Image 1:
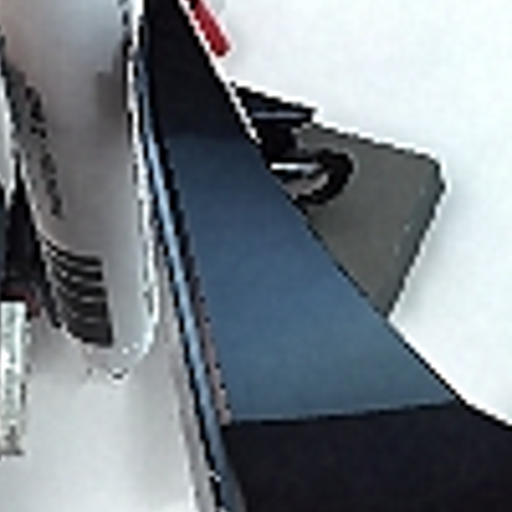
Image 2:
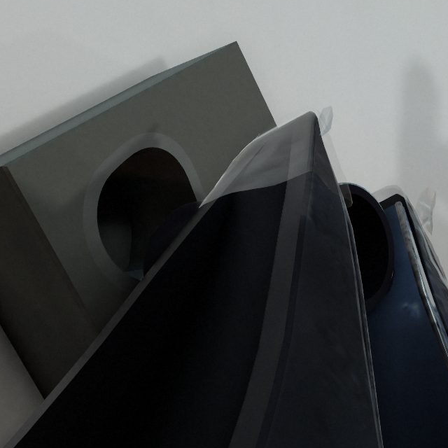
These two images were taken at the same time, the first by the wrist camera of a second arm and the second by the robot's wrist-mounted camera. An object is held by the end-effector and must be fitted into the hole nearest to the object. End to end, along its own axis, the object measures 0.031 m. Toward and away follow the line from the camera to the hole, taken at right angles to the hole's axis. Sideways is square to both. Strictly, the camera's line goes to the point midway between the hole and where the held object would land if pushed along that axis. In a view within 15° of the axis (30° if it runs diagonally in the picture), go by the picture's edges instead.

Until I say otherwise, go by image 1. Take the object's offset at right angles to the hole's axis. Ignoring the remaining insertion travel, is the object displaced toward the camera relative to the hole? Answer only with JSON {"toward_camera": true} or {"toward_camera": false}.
{"toward_camera": true}
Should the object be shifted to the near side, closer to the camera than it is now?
No
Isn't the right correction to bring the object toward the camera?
No
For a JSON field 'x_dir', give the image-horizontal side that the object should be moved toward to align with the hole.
right
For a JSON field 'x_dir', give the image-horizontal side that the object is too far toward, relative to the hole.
left
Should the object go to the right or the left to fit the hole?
It should go to the right.
